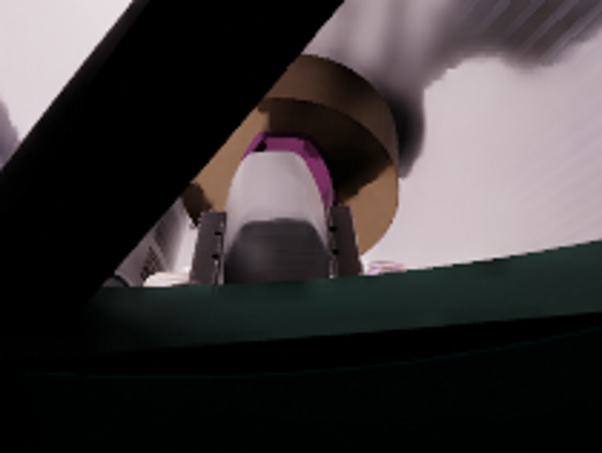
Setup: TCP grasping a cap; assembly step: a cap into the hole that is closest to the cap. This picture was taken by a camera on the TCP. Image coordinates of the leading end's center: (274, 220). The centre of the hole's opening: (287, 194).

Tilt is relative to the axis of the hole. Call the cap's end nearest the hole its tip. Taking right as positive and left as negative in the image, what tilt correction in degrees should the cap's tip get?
6.3°
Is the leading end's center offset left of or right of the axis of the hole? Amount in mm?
left, 2.7 mm
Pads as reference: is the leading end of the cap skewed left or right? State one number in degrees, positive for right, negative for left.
-1.9
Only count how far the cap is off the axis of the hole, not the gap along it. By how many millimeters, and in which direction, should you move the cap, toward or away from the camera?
9.4 mm away from the camera
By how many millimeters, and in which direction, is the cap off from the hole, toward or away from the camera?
9.4 mm toward the camera
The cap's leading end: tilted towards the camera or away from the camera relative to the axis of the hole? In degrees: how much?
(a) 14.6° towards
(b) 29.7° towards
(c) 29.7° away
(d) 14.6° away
d
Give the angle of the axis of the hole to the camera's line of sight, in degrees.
37.9°
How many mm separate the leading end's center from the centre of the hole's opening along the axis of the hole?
26.2 mm
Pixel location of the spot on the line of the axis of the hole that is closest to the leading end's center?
(278, 243)
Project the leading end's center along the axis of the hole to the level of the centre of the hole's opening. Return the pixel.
(283, 172)
